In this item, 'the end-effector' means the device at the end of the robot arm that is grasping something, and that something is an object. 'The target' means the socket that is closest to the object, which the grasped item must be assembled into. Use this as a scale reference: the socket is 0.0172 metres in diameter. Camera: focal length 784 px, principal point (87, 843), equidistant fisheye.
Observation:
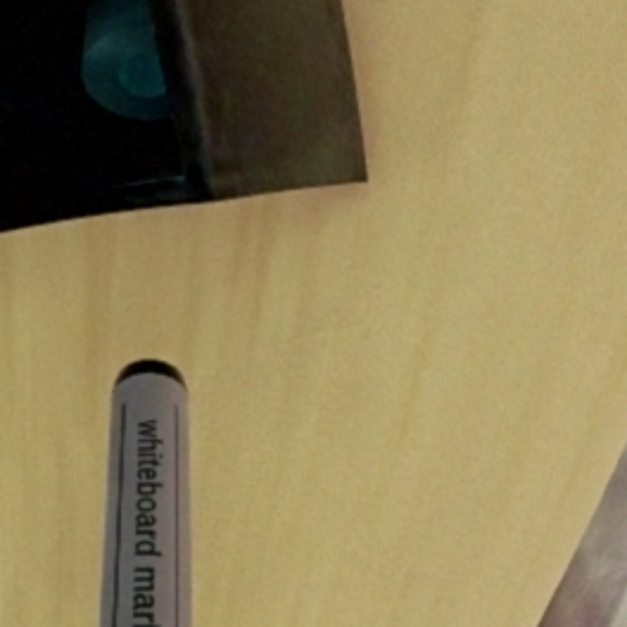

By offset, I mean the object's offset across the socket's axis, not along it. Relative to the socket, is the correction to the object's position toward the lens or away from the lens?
Away from the lens
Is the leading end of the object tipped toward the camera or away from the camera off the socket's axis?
away
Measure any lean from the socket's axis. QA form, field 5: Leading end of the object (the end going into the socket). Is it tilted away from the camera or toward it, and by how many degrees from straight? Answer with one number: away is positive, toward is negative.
14°
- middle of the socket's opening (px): (148, 75)
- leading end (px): (150, 380)
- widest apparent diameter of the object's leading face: 71 px
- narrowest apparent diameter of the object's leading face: 49 px
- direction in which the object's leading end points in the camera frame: [0.05, -0.97, 0.23]
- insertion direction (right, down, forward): [0.03, -1.00, -0.01]
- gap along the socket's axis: 121.7 mm
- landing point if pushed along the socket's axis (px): (148, 66)
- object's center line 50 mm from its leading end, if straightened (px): (147, 599)
